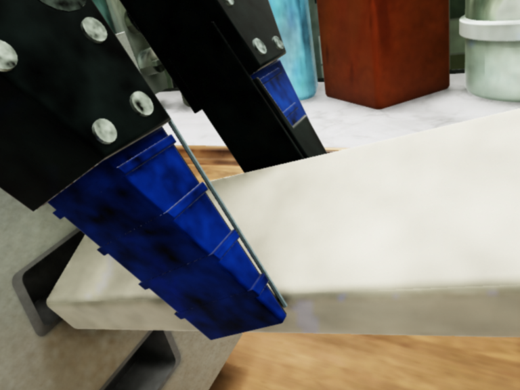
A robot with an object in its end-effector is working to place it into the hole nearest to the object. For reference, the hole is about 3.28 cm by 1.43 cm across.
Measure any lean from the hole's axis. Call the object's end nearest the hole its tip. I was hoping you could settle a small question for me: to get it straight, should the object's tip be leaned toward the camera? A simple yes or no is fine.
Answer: Yes
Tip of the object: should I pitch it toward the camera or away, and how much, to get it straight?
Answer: Toward, 3°
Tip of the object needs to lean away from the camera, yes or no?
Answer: No
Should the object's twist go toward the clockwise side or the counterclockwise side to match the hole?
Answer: clockwise
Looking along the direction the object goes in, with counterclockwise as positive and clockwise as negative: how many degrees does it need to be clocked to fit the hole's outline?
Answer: -21°
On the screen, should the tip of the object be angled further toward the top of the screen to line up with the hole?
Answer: Yes
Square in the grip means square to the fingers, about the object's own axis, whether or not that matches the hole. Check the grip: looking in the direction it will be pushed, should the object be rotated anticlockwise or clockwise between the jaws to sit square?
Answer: It should be rotated clockwise between the jaws.
